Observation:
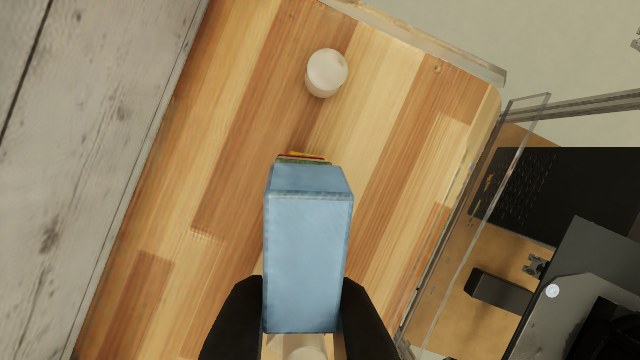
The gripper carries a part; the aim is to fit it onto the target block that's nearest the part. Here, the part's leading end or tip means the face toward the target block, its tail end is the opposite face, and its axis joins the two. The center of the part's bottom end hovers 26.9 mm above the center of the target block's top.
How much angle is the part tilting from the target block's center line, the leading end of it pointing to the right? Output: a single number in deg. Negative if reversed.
1

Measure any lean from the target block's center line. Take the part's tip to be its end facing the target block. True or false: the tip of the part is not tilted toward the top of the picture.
False

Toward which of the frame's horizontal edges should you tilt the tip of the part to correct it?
Toward the bottom edge

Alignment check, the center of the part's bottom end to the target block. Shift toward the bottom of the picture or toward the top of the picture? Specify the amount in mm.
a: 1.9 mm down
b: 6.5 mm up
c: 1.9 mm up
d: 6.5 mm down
a

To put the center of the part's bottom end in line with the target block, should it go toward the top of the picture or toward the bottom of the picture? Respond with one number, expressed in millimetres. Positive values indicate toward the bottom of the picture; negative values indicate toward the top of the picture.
1.9

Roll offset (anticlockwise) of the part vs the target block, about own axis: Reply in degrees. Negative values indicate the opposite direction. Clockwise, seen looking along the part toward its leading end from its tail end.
2

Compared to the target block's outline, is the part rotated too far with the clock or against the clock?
against
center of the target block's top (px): x=299, y=217
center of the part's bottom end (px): x=302, y=228
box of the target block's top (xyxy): [266, 158, 333, 274]
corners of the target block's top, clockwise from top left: x=274, y=158, x=333, y=163, x=323, y=274, x=266, y=271
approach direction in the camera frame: [-0.10, -0.11, 0.99]
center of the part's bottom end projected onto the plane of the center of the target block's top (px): x=300, y=214
